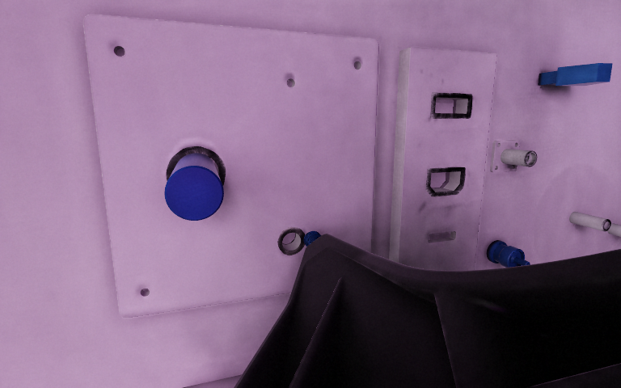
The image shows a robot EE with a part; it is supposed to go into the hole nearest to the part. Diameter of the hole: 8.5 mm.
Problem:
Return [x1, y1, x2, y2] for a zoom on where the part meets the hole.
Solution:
[260, 180, 360, 280]
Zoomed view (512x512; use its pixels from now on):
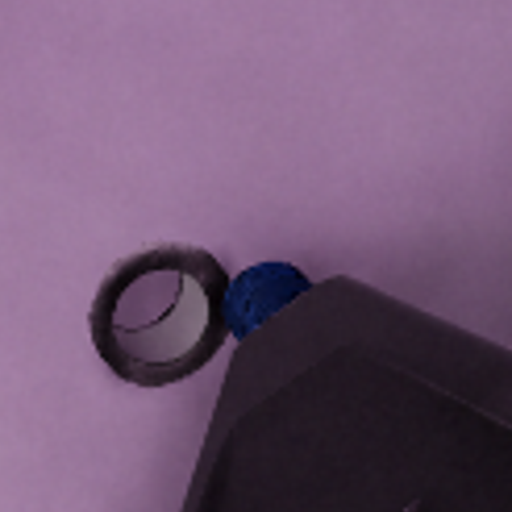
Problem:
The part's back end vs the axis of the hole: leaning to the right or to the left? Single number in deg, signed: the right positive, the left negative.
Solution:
-1
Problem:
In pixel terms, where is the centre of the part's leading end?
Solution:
[266, 301]
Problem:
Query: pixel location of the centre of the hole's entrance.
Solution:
[162, 318]
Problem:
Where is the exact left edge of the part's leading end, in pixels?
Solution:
[221, 306]
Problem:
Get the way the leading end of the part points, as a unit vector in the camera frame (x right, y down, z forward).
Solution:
[-0.29, -0.23, 0.93]
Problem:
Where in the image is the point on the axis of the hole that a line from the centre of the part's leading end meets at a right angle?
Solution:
[166, 323]
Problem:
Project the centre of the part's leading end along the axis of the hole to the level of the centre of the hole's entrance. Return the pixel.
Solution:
[260, 296]
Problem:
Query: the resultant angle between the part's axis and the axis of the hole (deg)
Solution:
2
